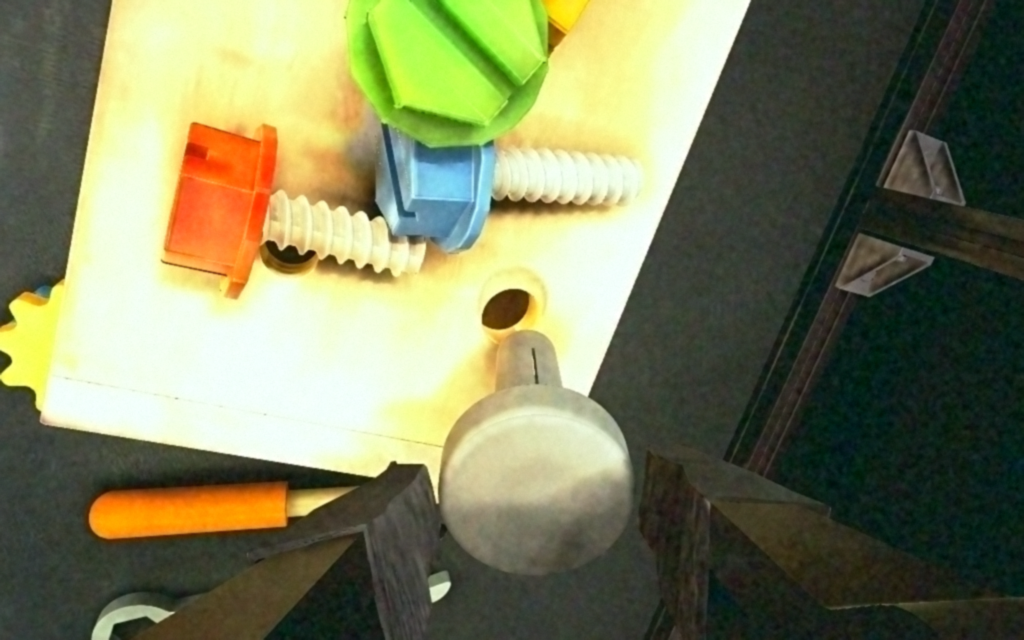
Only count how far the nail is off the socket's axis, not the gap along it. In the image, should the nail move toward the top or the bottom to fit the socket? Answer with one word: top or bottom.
top
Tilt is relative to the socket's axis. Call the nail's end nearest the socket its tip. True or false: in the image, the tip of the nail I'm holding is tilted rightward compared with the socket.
True
